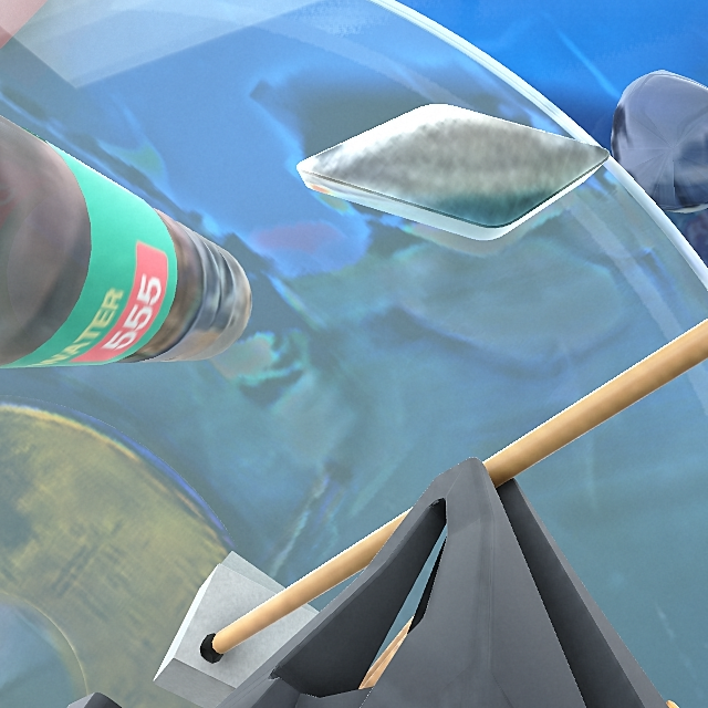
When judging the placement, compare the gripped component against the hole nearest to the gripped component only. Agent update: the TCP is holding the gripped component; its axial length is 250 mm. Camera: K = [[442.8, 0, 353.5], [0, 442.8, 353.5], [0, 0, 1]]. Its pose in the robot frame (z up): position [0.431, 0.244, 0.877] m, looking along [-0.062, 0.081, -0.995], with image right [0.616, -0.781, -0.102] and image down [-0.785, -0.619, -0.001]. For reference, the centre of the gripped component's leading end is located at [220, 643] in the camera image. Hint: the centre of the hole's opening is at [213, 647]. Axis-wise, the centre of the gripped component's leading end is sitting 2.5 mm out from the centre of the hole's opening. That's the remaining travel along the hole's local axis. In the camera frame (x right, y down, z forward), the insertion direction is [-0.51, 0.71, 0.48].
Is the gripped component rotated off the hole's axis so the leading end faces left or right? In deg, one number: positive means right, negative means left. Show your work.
Leading end at [220, 643]
50 mm back along its center line: [296, 595]
If it were straight, that would be at [275, 584]
The difference has a component of 23.5 px right
At about 2.83 px/mm, that's 23.5 / 2.83 = 8.3 mm
Its tail end leans asin(8.3 / 50) = 10° that way, so its leading end points left
Final answer: -10

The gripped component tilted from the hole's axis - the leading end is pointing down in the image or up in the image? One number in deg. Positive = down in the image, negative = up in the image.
-1

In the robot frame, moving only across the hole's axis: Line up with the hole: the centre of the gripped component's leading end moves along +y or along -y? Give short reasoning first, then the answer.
Move right ≈ -1.6 mm, along [0.18, -0.91, -0.38]
Move down in the image ≈ 1.0 mm, along [-0.39, -0.42, 0.82]
y: -1.6 × -0.91 + 1.0 × -0.42 = 1.0 mm
Final answer: +y

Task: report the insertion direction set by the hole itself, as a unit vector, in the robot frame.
[-0.90, 0.00, -0.43]

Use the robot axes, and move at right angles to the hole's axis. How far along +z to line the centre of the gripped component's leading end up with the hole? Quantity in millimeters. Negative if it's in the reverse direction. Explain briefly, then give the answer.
Move right ≈ -1.6 mm, along [0.18, -0.91, -0.38]
Move down in the image ≈ 1.0 mm, along [-0.39, -0.42, 0.82]
z: -1.6 × -0.38 + 1.0 × 0.82 = 1.4 mm
Final answer: 1.4

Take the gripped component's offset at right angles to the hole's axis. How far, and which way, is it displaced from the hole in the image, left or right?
1.6 mm right

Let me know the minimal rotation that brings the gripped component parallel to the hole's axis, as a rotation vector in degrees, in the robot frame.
[-4, -3, 8]

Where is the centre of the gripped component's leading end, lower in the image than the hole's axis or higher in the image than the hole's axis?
Higher

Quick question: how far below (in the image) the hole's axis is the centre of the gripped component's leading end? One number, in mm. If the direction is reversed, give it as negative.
-1.0

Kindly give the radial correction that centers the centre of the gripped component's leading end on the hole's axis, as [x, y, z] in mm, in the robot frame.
[-0.7, 1.0, 1.4]
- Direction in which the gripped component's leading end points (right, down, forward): [-0.65, 0.61, 0.45]
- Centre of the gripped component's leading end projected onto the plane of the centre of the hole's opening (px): [217, 645]
